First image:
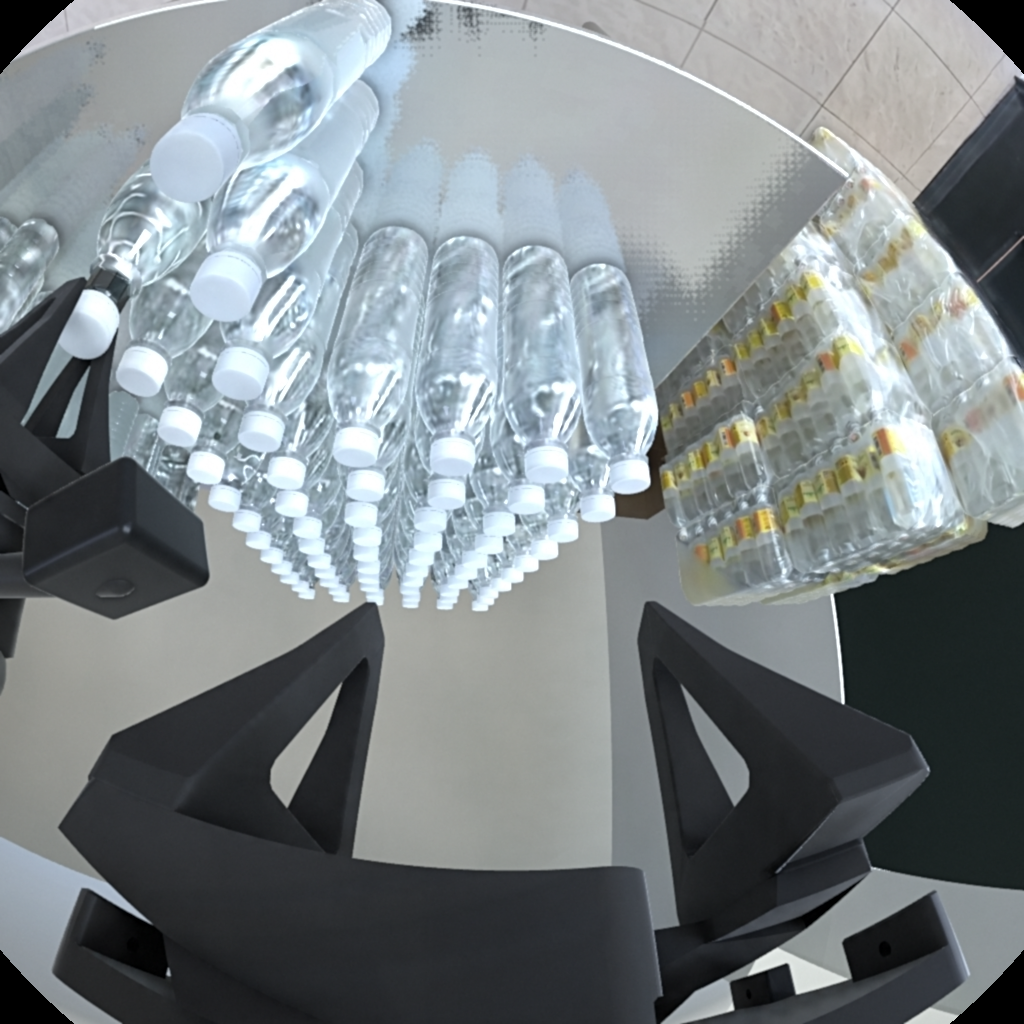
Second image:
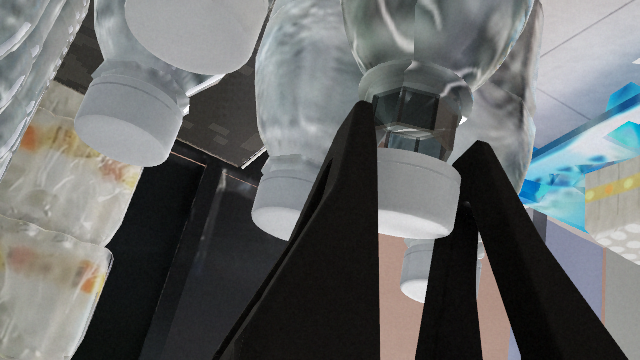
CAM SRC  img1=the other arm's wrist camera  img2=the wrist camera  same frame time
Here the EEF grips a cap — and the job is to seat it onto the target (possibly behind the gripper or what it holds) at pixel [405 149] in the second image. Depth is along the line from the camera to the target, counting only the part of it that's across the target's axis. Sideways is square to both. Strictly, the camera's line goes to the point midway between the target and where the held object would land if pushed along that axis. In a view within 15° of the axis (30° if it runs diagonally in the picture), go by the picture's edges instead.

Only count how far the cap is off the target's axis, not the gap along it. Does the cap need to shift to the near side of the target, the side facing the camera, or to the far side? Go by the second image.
far
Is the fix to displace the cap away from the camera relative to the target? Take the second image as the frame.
Yes
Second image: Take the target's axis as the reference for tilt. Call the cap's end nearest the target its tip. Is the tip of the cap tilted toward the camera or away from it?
toward
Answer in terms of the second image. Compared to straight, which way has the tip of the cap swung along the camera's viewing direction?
Toward the camera
